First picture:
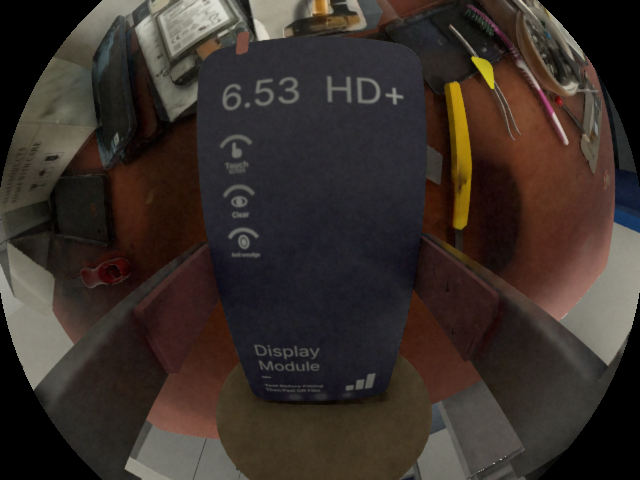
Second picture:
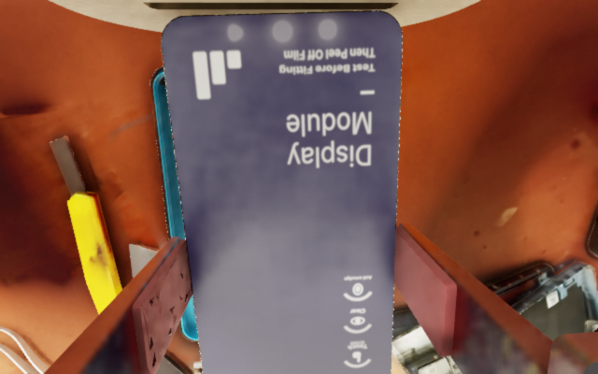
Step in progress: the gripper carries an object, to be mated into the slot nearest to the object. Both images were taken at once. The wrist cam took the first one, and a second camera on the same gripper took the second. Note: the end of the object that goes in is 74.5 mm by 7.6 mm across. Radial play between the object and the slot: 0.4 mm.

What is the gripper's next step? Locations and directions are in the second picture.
Shift the object 2.4 mm to the left and 1.0 mm toward the viewer. Then guide it straight in.
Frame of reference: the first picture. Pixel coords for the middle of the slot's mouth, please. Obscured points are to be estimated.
[324, 399]
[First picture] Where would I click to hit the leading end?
[320, 396]
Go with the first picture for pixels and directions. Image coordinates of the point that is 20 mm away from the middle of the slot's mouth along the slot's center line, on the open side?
[324, 380]
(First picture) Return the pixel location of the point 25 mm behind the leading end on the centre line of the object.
[319, 371]
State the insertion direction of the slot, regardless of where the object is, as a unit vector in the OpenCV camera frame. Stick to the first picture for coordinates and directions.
[0.00, 0.95, 0.31]
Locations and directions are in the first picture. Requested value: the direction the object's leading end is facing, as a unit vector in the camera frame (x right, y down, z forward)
[0.02, 0.95, 0.32]
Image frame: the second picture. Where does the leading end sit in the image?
[282, 14]
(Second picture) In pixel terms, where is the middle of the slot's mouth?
[274, 6]
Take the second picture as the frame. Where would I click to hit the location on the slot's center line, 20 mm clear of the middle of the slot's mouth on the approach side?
[276, 75]
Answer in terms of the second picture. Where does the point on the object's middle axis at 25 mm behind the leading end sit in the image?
[286, 98]
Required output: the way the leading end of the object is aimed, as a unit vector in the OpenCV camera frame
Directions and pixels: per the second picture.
[-0.04, -0.97, -0.25]
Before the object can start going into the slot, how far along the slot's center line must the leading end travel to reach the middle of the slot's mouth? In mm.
2.2 mm
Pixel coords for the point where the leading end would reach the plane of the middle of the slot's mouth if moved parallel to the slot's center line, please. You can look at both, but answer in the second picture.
[282, 7]
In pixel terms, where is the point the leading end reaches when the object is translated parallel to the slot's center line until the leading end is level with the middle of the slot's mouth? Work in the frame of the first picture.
[320, 398]
